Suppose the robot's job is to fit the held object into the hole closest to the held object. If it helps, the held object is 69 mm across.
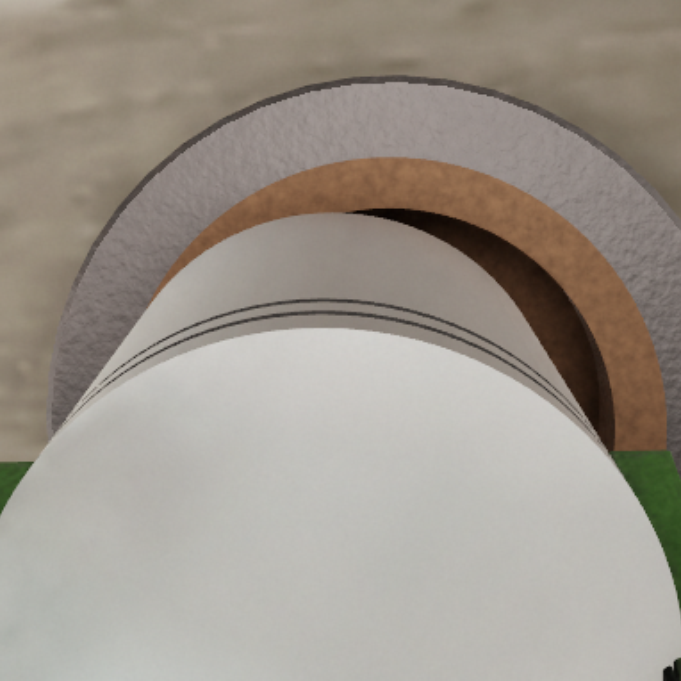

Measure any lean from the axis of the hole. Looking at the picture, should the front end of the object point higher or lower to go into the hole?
lower

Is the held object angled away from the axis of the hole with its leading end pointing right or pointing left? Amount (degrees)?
Left, 4°

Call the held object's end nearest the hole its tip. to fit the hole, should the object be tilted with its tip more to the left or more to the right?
right
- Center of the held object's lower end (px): [332, 432]
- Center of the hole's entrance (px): [389, 430]
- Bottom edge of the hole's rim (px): [387, 644]
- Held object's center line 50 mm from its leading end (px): [327, 571]
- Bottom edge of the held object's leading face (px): [332, 639]
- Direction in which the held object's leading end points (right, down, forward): [0.02, -0.18, 0.98]

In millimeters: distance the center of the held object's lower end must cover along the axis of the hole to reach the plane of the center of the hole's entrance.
Can't tell exactly from nearly end-on: probably 0 to 17 mm. A look from the side would help.
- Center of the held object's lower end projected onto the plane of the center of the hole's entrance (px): [334, 427]
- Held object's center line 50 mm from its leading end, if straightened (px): [299, 539]
